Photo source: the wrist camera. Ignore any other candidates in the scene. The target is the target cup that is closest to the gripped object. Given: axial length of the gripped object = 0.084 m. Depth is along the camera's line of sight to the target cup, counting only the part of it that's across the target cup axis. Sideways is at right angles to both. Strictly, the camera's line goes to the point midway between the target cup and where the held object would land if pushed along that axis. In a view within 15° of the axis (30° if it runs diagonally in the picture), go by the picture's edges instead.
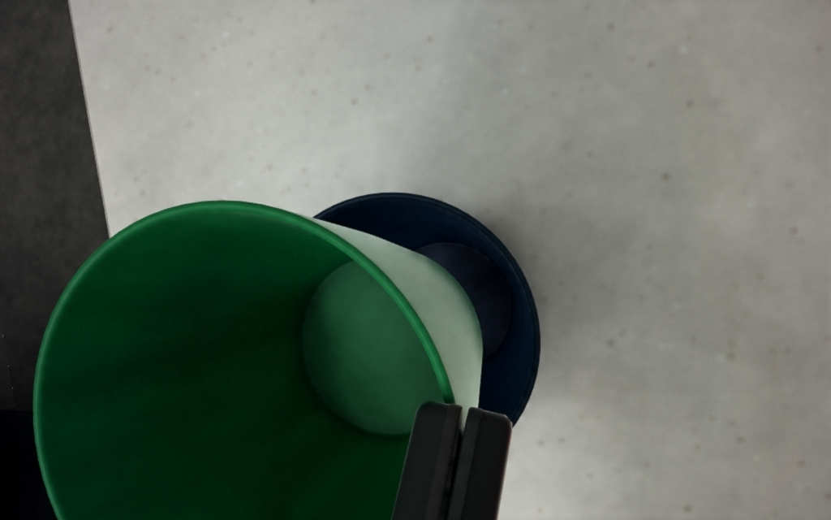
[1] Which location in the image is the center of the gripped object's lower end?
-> [388, 343]
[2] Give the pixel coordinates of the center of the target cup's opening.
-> [390, 339]
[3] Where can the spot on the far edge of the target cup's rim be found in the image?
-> [275, 404]
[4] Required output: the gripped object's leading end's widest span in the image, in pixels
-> 196 px
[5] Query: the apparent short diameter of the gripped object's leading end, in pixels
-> 180 px
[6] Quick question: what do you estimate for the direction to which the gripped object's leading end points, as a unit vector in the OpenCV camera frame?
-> [0.28, -0.10, 0.95]
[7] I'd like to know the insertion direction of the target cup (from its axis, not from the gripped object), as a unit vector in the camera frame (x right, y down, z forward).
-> [0.23, -0.05, 0.97]
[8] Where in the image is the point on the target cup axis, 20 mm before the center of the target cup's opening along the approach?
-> [369, 351]
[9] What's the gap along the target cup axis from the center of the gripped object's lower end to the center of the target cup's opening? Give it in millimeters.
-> 3.1 mm
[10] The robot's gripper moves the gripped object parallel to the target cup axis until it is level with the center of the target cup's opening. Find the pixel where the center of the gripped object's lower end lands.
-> [391, 341]
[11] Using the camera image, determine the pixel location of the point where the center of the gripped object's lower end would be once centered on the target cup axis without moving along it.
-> [387, 341]
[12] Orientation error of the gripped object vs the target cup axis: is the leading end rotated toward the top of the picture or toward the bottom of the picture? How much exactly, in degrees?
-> up, 1°
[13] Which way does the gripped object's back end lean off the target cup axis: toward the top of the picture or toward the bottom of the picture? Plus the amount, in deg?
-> down, 1°
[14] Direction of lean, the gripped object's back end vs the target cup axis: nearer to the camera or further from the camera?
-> further
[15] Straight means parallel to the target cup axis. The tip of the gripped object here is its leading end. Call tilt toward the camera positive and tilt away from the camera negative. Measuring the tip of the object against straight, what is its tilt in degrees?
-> +5°
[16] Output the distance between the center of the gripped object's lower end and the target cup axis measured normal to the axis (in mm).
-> 0.7 mm
